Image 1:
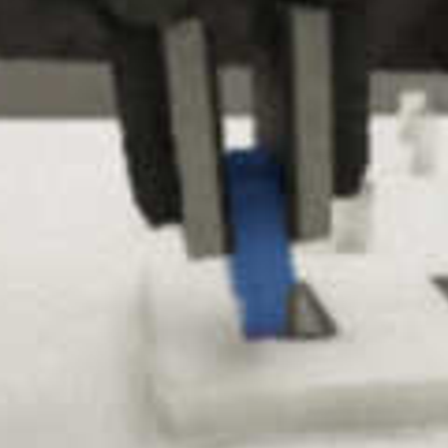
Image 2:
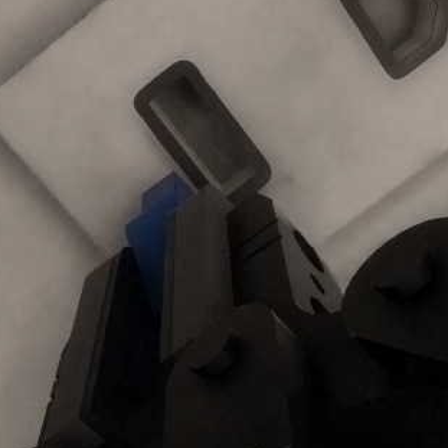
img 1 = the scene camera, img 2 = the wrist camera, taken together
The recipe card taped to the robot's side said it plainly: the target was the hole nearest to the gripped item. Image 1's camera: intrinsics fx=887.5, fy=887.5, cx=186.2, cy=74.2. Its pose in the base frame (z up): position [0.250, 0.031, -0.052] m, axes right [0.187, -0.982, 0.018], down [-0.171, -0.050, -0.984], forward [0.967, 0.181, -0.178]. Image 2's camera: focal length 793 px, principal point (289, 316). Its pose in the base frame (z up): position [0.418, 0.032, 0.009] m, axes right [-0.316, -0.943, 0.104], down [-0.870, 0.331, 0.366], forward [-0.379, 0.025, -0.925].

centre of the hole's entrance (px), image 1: (291, 307)
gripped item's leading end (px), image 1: (253, 302)
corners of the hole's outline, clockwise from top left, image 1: (259, 285), (298, 284), (326, 332), (282, 333)
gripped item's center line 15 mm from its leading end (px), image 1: (248, 226)
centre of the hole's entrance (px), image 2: (204, 139)
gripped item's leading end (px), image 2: (195, 221)
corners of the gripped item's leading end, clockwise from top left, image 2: (141, 194), (173, 169), (245, 247), (215, 269)
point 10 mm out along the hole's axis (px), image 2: (204, 149)
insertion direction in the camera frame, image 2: [-0.10, -0.37, 0.92]
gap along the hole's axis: 5 mm
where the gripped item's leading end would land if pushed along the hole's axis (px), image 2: (195, 213)
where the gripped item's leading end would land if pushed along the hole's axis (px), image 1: (252, 332)
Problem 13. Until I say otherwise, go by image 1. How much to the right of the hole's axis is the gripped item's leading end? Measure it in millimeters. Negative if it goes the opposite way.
-7
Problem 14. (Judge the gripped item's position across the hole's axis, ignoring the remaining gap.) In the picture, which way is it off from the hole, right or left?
left
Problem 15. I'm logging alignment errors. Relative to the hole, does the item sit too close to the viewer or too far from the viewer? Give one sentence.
It sits too close to the viewer.
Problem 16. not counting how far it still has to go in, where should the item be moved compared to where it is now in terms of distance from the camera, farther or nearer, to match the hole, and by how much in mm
farther, 10 mm
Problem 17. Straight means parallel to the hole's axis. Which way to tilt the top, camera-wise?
Away from the camera.
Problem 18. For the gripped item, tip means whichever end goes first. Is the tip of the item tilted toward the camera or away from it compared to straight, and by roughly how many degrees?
Away from the camera, 15°
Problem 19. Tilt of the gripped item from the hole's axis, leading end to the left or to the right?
right
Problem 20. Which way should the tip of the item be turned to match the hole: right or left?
Left
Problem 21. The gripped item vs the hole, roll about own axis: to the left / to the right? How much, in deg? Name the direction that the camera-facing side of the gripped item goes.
right, 1°
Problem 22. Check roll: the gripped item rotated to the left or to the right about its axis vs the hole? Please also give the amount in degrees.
right, 1°
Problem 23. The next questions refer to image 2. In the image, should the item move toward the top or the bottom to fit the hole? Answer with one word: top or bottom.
top
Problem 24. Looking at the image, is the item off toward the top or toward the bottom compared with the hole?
It's off toward the bottom of the image.
